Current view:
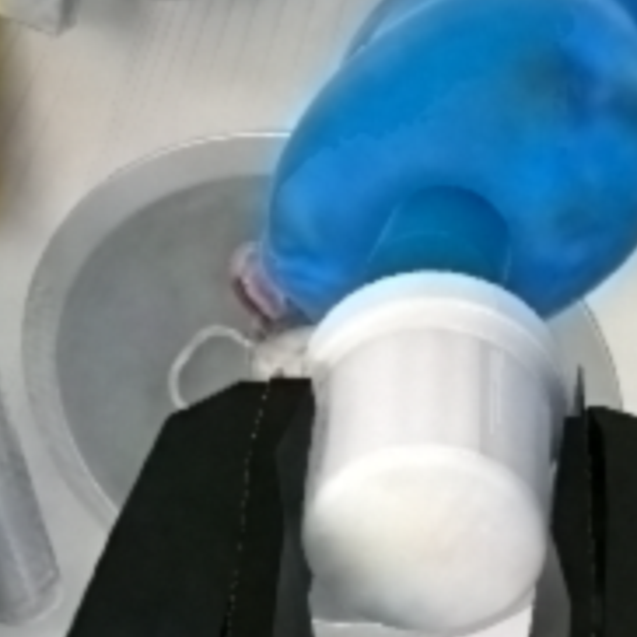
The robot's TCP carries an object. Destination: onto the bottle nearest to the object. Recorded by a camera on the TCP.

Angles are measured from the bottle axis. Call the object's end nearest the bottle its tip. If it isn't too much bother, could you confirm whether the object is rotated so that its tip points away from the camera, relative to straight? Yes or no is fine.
Yes
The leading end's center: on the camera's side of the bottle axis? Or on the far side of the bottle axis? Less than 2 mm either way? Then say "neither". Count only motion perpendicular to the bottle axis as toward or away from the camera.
neither
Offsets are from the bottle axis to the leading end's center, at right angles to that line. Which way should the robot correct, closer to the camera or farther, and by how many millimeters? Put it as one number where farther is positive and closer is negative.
+2 mm
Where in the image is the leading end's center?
(433, 385)
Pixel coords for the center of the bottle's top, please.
(430, 292)
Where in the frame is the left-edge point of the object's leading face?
(304, 353)
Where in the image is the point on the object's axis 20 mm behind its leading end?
(426, 523)
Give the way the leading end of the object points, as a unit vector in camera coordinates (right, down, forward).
[0.11, -0.55, 0.83]
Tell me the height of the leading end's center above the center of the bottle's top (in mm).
19 mm
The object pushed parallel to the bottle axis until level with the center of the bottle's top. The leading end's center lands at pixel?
(462, 291)
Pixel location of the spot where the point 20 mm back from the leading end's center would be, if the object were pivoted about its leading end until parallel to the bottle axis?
(390, 520)
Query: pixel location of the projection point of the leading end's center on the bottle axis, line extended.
(396, 387)
